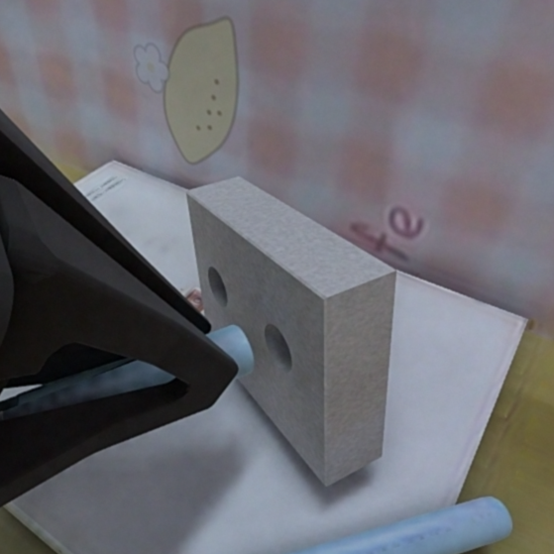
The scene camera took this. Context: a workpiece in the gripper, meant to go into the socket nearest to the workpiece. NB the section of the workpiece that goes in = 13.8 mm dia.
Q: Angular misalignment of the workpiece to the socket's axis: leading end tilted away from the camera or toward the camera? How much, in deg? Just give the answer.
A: Toward, 1°
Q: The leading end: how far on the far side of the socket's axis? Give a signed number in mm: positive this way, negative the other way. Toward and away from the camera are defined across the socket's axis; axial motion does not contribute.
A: -4.8
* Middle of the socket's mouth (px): (277, 348)
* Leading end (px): (242, 348)
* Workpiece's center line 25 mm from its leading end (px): (155, 382)
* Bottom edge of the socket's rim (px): (288, 372)
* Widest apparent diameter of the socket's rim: 53 px
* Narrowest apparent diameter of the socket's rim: 20 px
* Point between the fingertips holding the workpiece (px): (210, 362)
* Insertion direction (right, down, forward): [0.88, -0.31, 0.36]
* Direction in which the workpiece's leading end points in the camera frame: [0.89, -0.31, 0.34]
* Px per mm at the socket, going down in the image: 3.5
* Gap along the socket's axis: 11.3 mm
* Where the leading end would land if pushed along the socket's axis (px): (278, 333)
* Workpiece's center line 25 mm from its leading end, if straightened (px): (156, 383)
